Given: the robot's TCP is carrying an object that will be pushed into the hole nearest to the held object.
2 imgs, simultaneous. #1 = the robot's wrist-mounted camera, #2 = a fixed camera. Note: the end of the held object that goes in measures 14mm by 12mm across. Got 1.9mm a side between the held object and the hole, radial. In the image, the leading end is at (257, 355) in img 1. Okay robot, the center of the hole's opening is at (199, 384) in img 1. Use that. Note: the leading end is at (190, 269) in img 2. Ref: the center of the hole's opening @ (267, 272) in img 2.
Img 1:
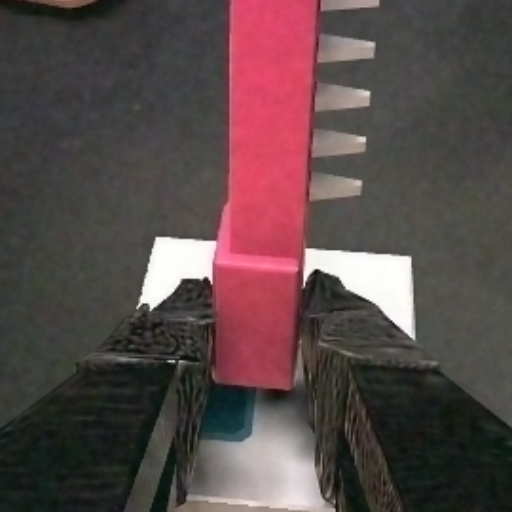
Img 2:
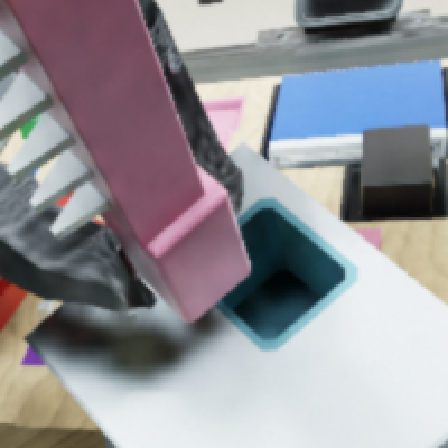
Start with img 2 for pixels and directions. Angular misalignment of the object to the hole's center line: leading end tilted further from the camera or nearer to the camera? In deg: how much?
1 degree further

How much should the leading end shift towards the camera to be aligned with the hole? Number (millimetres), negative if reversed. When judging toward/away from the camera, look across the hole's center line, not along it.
0

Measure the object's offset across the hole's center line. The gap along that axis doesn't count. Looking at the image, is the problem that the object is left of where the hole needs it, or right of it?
It's left of it.

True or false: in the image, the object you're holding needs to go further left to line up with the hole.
False

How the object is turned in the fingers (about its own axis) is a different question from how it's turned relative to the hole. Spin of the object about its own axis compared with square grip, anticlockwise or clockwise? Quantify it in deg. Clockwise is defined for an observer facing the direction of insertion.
5 degrees clockwise

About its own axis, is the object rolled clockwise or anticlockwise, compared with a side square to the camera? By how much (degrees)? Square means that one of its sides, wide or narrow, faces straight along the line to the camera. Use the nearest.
18 degrees anticlockwise
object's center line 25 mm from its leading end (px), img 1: (261, 226)
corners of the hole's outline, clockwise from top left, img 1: (159, 339), (253, 347), (242, 434), (140, 425)
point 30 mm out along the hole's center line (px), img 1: (197, 242)
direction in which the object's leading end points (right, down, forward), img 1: [-0.02, 0.84, 0.54]
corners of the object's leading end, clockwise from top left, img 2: (129, 266), (191, 211), (256, 272), (190, 328)
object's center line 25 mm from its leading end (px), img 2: (152, 186)
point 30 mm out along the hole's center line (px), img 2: (237, 175)
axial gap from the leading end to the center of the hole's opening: 12 mm
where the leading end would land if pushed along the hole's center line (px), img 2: (205, 299)
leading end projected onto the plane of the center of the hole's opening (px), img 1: (256, 407)

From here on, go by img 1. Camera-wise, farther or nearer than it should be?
Nearer

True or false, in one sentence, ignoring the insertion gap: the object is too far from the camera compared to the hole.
False, it is not too far from the camera.

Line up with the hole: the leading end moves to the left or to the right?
left

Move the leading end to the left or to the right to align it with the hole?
left
